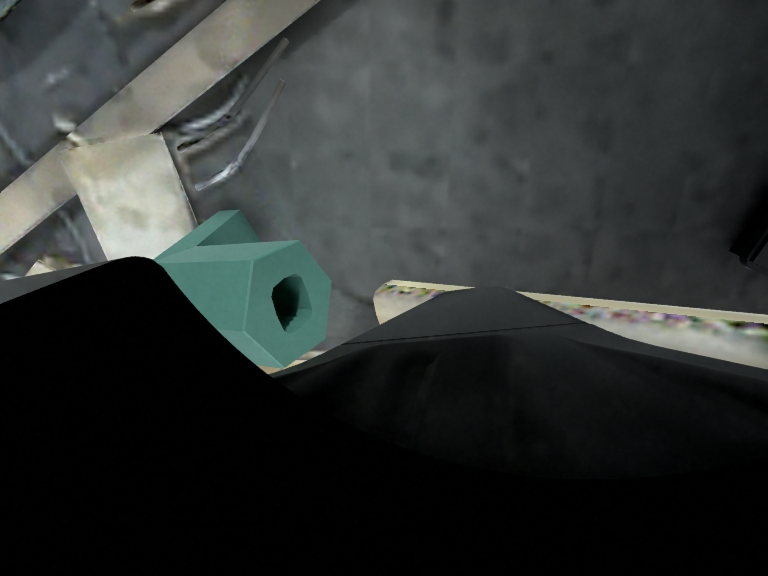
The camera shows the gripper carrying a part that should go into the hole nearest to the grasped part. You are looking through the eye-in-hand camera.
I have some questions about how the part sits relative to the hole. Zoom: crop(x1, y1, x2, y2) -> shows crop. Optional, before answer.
crop(250, 220, 440, 410)
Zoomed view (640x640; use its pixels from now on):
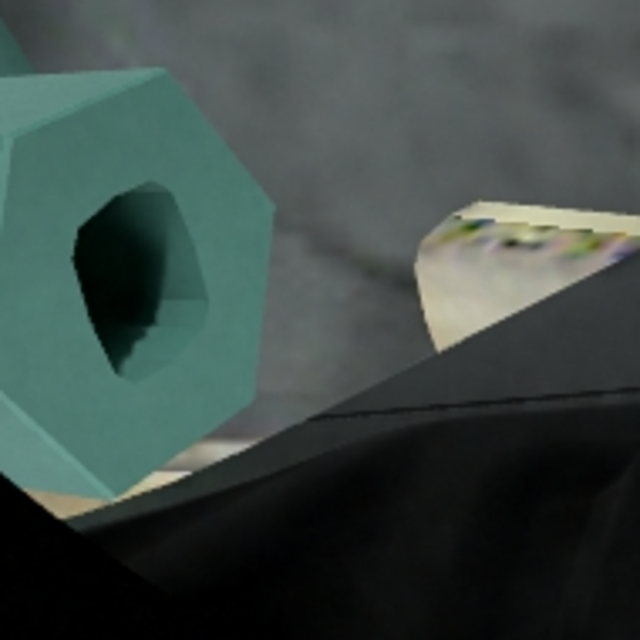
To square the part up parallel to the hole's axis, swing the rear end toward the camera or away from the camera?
Away
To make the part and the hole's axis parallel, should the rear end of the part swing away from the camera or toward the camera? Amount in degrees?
Away, 8 deg
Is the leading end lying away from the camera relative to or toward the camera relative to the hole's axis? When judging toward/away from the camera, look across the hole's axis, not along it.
Away
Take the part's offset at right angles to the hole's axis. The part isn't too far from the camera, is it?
Yes, it is.
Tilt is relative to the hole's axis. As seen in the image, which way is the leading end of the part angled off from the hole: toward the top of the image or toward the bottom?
top
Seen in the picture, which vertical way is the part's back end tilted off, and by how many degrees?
Down, 4°
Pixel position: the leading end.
[454, 286]
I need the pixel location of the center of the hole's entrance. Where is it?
[143, 281]
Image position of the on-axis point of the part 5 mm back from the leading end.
[510, 294]
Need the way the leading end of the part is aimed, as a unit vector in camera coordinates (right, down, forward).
[-0.73, -0.08, 0.68]
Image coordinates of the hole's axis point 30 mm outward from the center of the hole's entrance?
[502, 295]
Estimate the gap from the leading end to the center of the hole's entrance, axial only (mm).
21.3 mm
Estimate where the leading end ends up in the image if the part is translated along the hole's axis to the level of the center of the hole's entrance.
[218, 277]
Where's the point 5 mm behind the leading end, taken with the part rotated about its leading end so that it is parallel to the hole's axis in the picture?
[517, 288]
